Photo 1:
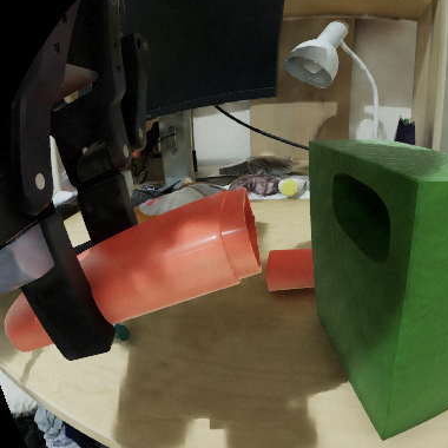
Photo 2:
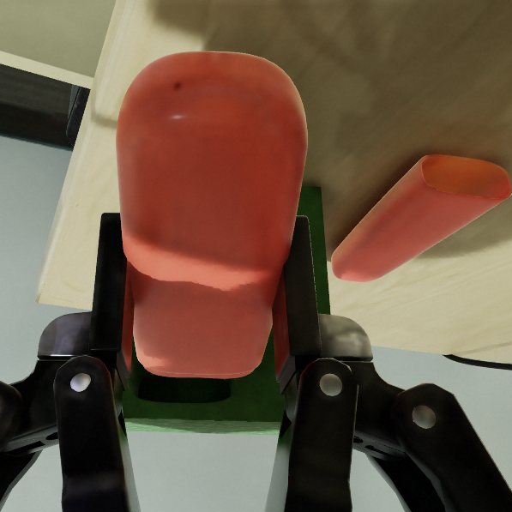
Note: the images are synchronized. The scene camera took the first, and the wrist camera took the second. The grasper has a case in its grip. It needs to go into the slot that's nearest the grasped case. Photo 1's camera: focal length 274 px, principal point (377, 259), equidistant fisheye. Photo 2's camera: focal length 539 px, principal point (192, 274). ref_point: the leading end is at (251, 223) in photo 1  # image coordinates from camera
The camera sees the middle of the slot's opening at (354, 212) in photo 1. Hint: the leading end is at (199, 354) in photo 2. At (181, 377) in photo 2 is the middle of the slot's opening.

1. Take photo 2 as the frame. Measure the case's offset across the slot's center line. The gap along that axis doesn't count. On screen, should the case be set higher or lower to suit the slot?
lower
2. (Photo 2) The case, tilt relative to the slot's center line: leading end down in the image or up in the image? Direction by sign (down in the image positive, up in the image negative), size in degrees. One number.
9
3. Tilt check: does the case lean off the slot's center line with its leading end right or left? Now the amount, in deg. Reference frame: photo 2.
Left, 1 degree
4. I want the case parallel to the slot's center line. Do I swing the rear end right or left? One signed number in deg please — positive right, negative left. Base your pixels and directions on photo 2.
-1
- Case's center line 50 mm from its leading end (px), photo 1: (117, 272)
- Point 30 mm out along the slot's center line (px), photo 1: (253, 226)
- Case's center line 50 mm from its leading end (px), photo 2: (203, 280)
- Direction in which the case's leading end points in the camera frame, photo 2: [-0.01, 0.53, 0.85]
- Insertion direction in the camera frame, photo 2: [0.01, 0.39, 0.92]
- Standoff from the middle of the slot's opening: 30.3 mm
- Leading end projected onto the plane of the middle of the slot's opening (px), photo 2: (199, 373)
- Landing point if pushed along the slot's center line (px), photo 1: (346, 210)
